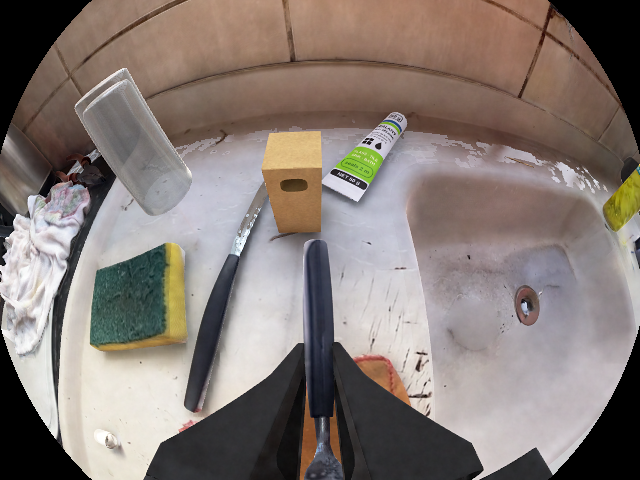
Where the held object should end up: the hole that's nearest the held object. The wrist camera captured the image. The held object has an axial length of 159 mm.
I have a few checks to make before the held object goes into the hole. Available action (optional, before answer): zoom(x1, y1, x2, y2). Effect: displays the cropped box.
zoom(190, 160, 380, 350)
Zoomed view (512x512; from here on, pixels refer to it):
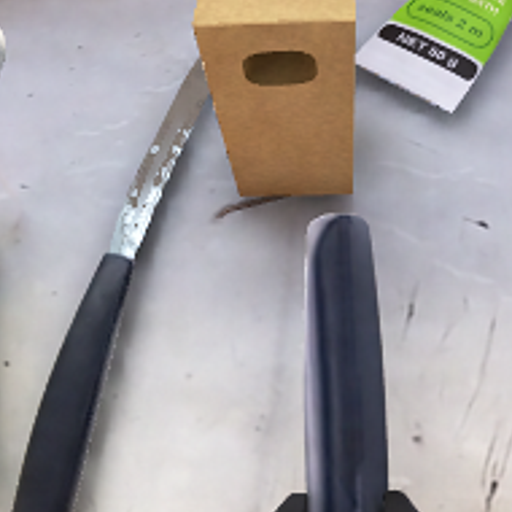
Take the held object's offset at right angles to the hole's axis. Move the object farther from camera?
No
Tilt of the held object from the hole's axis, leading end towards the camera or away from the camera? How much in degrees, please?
away, 1°
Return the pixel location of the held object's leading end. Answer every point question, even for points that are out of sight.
[338, 217]
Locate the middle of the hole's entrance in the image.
[279, 68]
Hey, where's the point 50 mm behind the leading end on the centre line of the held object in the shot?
[346, 478]
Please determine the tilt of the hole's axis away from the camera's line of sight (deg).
48°
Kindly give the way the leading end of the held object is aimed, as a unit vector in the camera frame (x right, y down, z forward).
[-0.03, -0.87, 0.49]
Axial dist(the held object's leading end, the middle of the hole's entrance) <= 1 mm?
no
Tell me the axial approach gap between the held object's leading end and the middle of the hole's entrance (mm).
31.4 mm
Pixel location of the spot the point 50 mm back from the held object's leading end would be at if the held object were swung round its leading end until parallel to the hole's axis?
[342, 478]
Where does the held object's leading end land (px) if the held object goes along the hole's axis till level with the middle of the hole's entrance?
[337, 94]
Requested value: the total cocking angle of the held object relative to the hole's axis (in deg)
1°
